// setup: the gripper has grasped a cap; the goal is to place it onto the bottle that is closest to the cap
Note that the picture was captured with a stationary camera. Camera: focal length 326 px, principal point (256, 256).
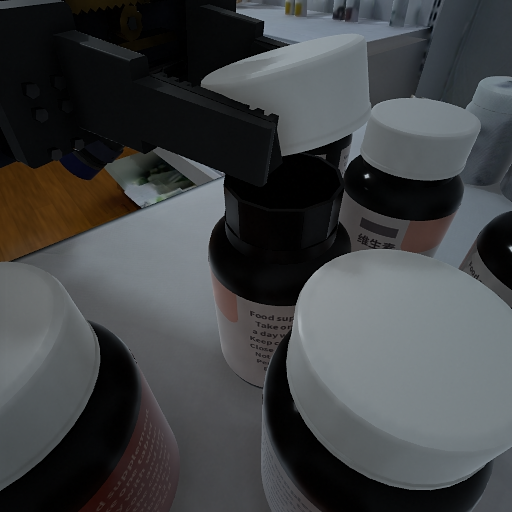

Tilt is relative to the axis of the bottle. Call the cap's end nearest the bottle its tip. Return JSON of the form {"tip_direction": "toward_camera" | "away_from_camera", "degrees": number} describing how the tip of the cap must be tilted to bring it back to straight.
{"tip_direction": "away_from_camera", "degrees": 5}
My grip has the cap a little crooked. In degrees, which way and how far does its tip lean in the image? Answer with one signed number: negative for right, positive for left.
-14°
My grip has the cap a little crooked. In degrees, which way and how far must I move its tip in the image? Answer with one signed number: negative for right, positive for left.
14°
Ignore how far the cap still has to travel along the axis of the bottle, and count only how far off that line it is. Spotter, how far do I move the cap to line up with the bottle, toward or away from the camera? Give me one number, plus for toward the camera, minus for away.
+1.2 mm
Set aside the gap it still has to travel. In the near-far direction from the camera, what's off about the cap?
It's too far from the camera.
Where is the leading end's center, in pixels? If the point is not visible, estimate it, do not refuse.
(290, 126)
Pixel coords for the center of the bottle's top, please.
(282, 176)
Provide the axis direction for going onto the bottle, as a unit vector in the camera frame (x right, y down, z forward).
[0.01, 0.73, 0.69]
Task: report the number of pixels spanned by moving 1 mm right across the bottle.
2.9
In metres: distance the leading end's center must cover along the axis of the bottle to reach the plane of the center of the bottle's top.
0.0170 m
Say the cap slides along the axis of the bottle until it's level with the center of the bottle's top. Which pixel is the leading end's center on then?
(287, 175)
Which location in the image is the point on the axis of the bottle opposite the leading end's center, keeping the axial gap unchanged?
(285, 128)
